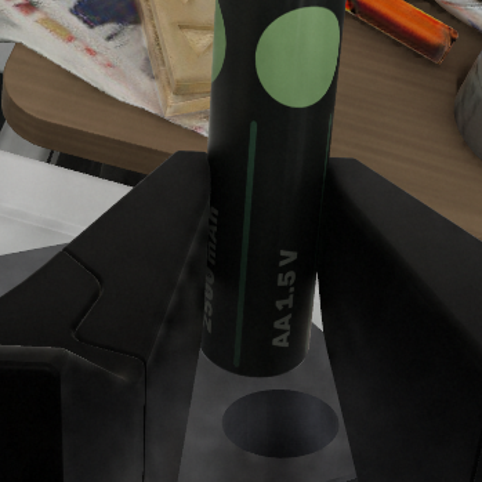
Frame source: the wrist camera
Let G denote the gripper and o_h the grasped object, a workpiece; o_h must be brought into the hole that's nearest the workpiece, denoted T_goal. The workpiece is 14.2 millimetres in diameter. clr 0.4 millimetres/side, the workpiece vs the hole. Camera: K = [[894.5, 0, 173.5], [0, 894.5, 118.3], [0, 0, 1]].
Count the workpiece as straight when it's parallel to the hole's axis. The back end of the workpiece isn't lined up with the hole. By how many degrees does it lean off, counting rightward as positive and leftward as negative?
+6°

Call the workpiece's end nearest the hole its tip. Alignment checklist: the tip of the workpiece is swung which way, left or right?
left

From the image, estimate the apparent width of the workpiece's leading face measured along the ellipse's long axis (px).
111 px

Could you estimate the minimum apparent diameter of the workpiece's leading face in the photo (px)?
66 px

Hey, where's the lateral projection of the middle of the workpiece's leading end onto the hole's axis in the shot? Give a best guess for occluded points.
(278,353)

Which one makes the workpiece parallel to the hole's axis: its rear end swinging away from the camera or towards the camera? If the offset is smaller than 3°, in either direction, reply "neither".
away

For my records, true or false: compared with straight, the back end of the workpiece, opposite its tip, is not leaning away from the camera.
True

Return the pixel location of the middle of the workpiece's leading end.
(252,346)

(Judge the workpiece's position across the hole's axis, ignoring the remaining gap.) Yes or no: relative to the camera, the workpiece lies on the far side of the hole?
Yes

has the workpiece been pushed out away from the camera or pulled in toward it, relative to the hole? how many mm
pushed out away from the camera, 1.8 mm

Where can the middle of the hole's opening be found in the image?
(280,421)

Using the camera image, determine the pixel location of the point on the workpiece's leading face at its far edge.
(252,315)

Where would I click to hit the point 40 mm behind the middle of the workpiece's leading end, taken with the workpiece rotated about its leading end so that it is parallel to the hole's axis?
(241,38)

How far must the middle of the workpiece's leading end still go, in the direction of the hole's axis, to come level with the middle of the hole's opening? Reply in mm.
9.8 mm

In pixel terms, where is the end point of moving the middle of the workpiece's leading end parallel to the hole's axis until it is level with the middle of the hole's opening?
(254,413)

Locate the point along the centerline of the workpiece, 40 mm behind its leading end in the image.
(276,47)
